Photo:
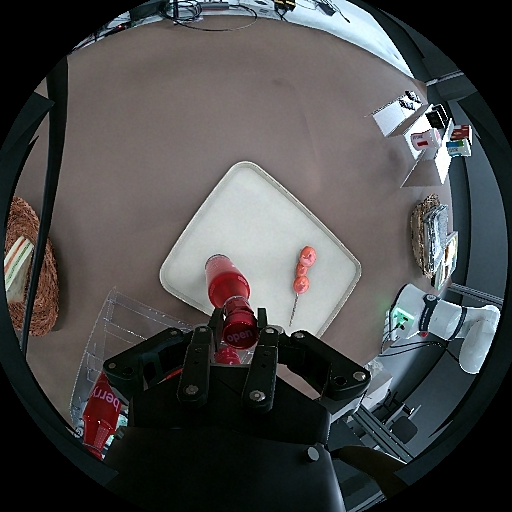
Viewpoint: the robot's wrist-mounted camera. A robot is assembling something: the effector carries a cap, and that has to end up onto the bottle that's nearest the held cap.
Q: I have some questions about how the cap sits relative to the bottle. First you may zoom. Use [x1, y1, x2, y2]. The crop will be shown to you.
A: [200, 260, 300, 360]
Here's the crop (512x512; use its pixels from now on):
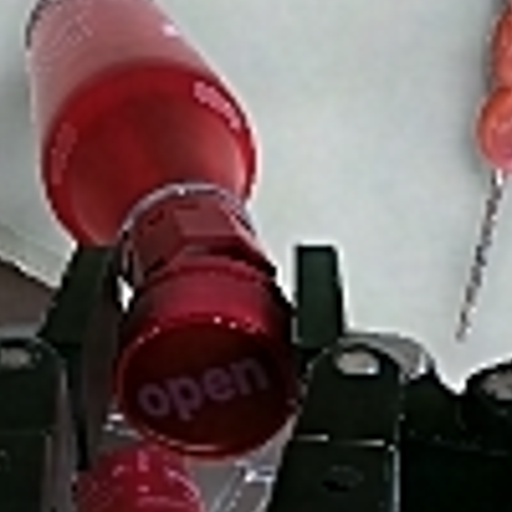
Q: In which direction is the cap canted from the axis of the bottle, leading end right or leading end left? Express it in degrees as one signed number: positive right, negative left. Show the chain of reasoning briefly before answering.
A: Leading end at (209, 335)
10 mm back along its center line: (206, 366)
If it were straight, that would be at (223, 366)
The difference has a component of 15.5 px left
At about 6.43 px/mm, that's 15.5 / 6.43 = 2.4 mm
Its back end leans asin(2.4 / 10) = 14° that way, so its leading end points right
=> 14
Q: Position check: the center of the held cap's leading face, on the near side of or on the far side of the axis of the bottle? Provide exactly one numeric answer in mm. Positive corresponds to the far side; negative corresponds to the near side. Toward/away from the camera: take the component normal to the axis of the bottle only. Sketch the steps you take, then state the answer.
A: Leading end at (209, 335), bottle at (209, 296)
Gap along the axis ≈ 4.3 mm
Pushed straight on, it lands at (204, 322)
Its miss has a component of 21.8 px to the far side
Scale that way ≈ 5.07 px/mm
Offset = 21.8 / 5.07 = 4.3 mm
=> 4.3
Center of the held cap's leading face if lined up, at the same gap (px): (215, 308)
